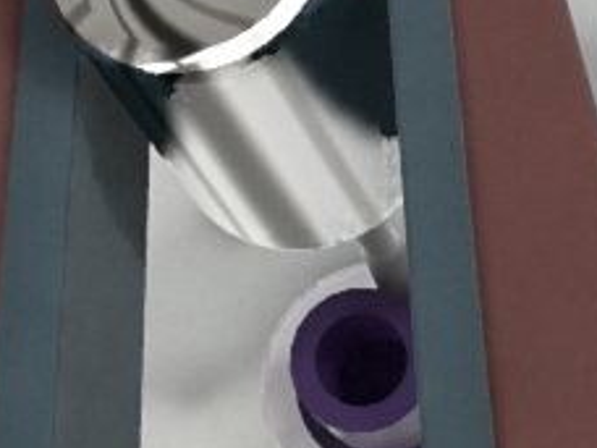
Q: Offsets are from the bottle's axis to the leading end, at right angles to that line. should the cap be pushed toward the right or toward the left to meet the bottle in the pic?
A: toward the left
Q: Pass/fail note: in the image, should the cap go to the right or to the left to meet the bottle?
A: To the left
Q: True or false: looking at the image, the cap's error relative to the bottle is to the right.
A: True
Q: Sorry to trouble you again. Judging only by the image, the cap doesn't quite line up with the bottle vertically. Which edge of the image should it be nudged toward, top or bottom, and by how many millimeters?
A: Bottom, 5.9 mm
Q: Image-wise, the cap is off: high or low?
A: High
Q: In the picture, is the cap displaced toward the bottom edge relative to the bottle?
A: No
